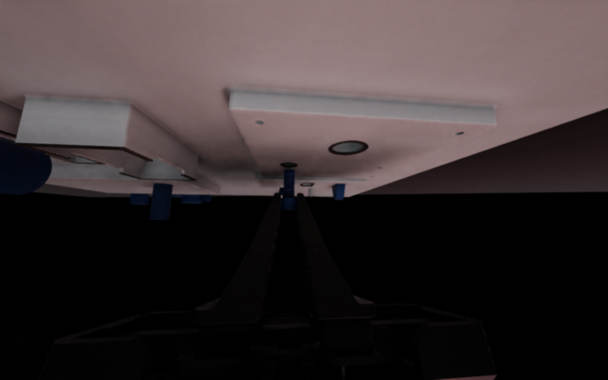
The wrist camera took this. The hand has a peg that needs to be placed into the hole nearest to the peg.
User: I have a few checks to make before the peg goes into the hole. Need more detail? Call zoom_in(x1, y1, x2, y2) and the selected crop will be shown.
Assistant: zoom_in(250, 130, 350, 230)
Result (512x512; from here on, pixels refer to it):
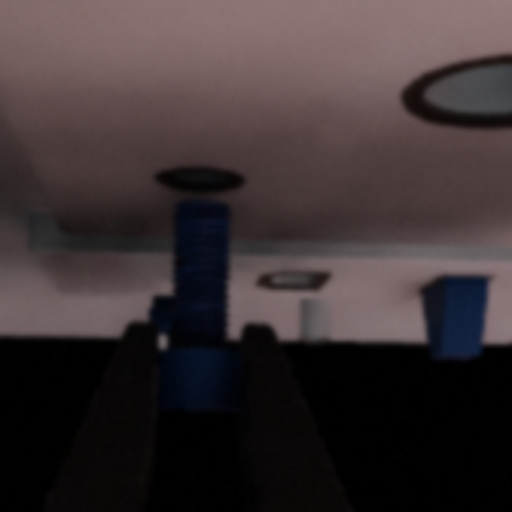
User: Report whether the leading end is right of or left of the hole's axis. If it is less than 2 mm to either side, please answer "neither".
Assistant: neither
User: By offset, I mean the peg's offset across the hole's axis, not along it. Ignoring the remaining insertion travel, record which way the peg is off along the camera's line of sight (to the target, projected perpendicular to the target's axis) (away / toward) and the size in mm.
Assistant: Toward, 3.1 mm
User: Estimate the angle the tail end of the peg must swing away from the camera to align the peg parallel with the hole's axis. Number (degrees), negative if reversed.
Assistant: -2
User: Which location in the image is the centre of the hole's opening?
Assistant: (200, 180)
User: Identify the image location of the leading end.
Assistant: (202, 206)
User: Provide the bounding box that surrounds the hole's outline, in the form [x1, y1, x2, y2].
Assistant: [169, 171, 230, 188]
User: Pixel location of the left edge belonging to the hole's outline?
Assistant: (169, 179)
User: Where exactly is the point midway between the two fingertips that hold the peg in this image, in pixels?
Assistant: (208, 330)
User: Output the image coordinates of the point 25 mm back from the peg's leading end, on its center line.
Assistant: (198, 386)
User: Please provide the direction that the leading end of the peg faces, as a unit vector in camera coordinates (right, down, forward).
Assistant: [0.01, -0.99, 0.12]
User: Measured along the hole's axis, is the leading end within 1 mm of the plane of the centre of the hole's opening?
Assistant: No
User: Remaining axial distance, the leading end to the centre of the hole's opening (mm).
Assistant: 4.7 mm
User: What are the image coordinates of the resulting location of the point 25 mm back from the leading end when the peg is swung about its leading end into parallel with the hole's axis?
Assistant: (199, 386)
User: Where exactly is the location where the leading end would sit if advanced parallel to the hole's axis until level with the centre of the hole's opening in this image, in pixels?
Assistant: (203, 174)
